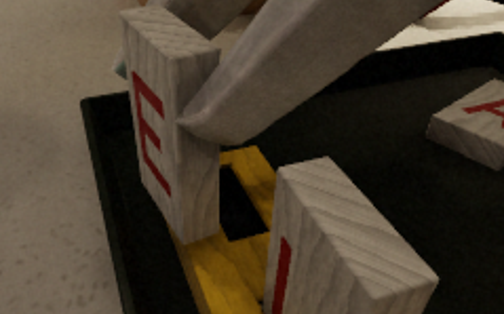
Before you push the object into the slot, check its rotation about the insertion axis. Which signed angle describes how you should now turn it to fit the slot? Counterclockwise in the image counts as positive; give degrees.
-9°

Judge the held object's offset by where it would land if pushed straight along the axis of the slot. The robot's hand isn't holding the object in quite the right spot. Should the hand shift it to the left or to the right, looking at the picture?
It should shift it to the right.

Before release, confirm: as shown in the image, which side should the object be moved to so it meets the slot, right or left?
Right

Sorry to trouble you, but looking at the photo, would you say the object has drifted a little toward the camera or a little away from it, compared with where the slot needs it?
toward
